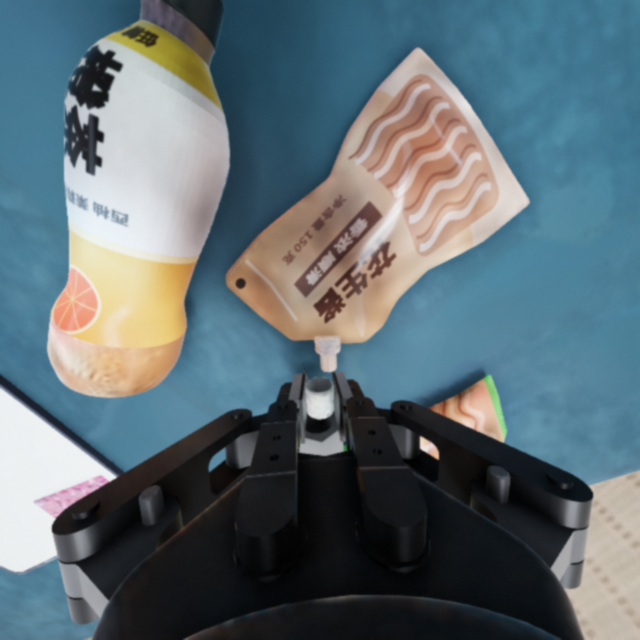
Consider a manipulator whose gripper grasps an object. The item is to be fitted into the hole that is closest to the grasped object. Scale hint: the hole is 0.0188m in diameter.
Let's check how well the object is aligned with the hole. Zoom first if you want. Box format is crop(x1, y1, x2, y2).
crop(280, 370, 380, 470)
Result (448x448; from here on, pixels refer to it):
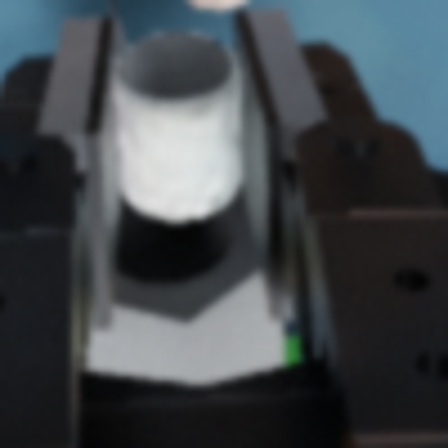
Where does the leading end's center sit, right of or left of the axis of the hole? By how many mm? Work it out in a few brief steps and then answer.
Leading end at (180, 181), hole at (165, 228)
Gap along the axis ≈ 6.3 mm
Pushed straight in, it lands at (182, 218)
Its miss has a component of 17.8 px right
Scale that way ≈ 7.39 px/mm
Offset = 17.8 / 7.39 = 2.4 mm
Answer: Right, 2.4 mm
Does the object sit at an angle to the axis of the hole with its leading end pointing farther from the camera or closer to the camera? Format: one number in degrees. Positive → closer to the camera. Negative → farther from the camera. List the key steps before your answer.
If it were straight, the object would be seen about 49° from end-on
It's seen about 47° from end-on
Its tail end leans 49 - 47 = 2° closer to the camera, so its leading end points farther from the camera
Answer: -2
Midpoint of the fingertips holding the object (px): (178, 104)
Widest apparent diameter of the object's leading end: 122 px
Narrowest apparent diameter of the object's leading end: 88 px
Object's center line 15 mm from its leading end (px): (176, 91)
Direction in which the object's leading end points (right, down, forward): [0.03, 0.92, 0.40]
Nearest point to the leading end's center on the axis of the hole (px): (162, 191)
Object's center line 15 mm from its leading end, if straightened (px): (175, 89)
